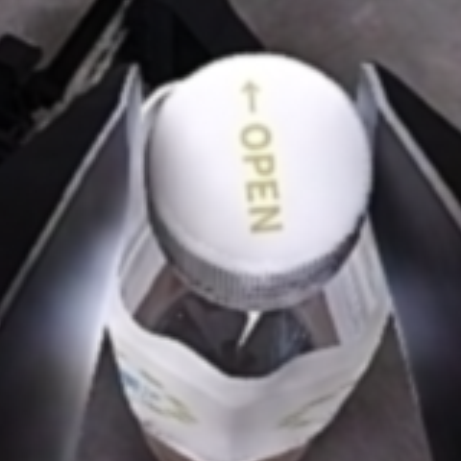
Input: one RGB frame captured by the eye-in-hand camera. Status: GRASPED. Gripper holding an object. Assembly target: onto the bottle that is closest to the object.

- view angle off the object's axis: 21°
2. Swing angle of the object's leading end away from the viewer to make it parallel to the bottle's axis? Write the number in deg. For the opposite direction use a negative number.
+1
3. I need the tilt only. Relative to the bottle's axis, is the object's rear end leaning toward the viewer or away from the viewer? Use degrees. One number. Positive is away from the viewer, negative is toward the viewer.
+1
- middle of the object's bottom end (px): x=255, y=197
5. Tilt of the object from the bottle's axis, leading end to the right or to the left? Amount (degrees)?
0°
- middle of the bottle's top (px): x=264, y=122
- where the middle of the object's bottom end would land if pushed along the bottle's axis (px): x=255, y=203
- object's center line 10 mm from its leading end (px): x=258, y=168
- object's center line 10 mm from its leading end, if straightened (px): x=259, y=169
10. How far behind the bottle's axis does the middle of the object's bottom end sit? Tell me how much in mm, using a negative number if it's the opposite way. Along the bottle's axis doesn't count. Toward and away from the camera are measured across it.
-12
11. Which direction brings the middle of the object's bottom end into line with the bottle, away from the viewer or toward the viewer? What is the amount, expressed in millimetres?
away, 12 mm
